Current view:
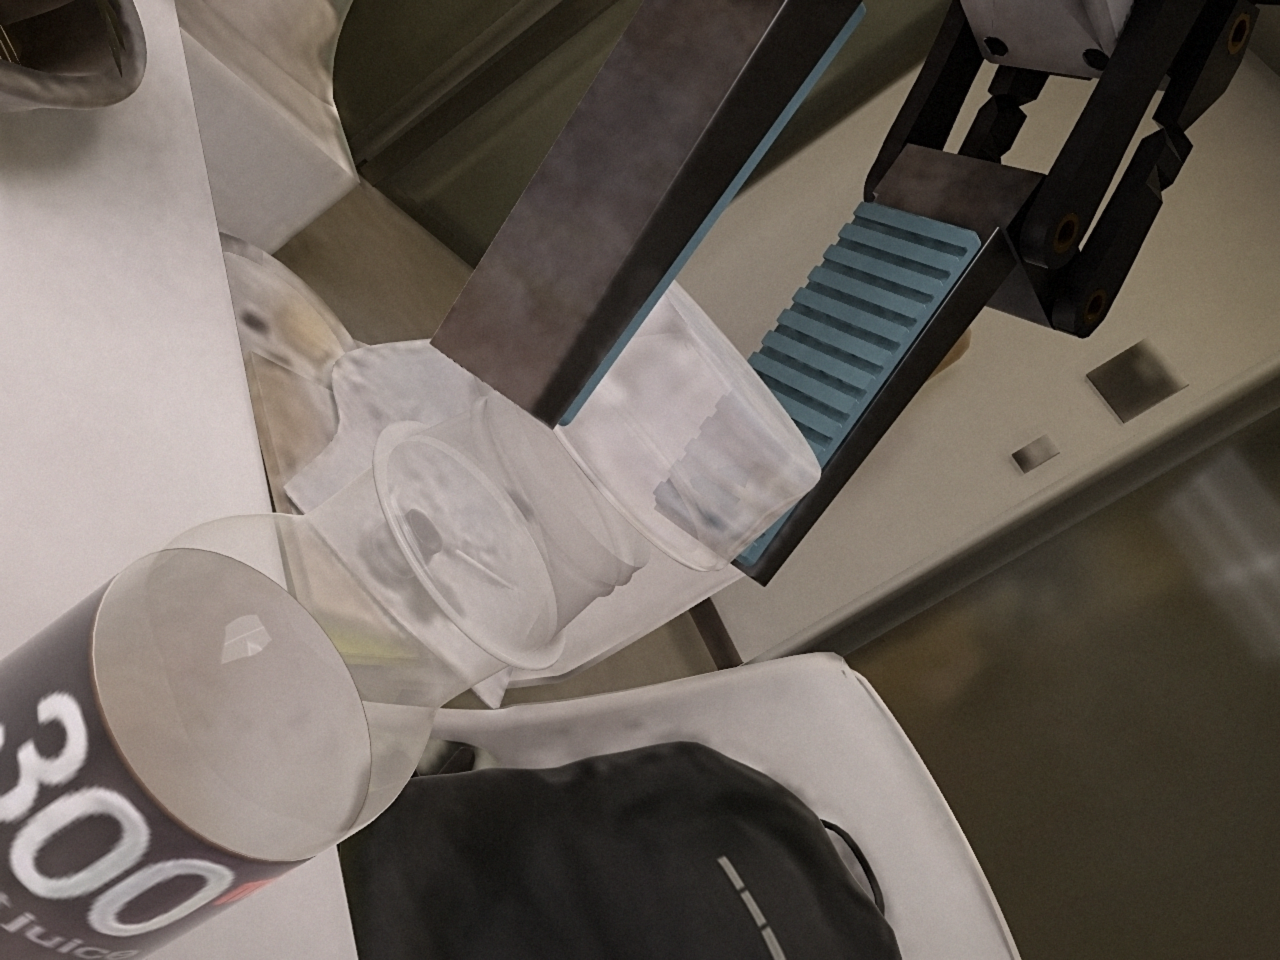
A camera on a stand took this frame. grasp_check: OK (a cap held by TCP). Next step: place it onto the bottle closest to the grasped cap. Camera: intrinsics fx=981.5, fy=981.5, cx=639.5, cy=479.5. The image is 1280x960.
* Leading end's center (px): (619, 453)
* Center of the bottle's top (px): (567, 481)
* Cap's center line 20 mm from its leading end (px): (731, 360)
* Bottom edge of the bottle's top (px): (633, 579)
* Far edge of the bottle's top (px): (593, 464)
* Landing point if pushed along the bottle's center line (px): (568, 487)
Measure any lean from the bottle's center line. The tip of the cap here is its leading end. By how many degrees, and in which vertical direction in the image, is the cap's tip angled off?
6° down
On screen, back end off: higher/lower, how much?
Higher, 6°
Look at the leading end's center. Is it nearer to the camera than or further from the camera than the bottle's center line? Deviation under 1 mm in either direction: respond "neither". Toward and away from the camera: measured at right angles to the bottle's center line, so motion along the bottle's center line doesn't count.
Nearer
